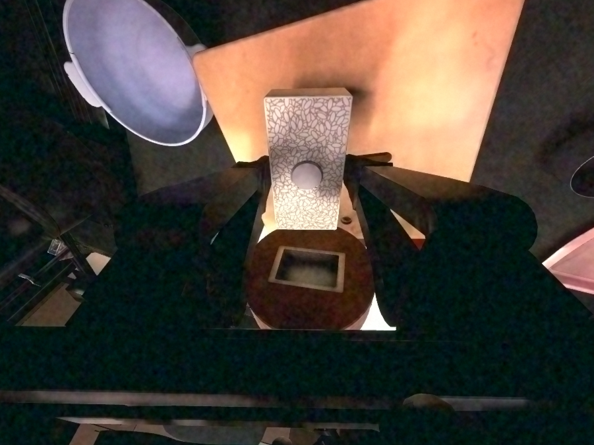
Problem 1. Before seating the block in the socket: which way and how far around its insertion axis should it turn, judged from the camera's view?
clockwise 10°
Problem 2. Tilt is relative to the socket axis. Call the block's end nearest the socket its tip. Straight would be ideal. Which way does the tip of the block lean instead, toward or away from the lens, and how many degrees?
Toward the lens, 6°
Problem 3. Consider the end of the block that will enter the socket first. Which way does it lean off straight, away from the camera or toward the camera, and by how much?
Toward the camera, 6°
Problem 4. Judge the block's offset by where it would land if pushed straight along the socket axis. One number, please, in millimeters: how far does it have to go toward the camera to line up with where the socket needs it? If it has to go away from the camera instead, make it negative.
+20.3 mm
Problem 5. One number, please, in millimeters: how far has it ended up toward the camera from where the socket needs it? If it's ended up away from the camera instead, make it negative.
-20.3 mm
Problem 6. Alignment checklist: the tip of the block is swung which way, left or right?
left
